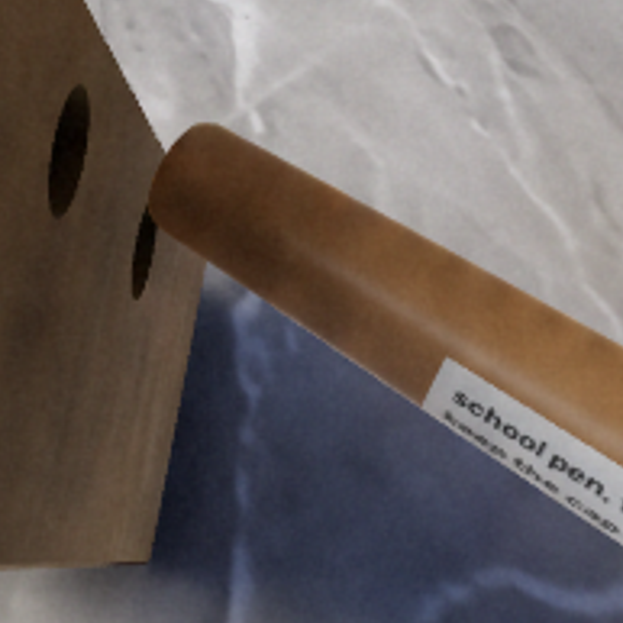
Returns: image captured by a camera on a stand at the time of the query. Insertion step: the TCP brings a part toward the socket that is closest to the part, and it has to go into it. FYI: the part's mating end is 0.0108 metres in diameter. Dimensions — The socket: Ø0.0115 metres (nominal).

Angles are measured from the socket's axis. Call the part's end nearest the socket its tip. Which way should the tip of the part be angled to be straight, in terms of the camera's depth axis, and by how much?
Toward the camera, 7°
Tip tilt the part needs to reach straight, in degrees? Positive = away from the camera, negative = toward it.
-7°
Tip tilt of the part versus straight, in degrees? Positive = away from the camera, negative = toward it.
+7°
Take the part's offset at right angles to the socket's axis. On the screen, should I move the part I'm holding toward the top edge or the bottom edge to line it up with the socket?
bottom
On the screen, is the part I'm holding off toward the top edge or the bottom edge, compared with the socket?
top
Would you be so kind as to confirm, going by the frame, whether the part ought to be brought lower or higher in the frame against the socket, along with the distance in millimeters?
Lower, 0.6 mm
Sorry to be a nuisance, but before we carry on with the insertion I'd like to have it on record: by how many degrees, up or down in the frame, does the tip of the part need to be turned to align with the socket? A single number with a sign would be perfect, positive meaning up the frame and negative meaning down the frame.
-20°
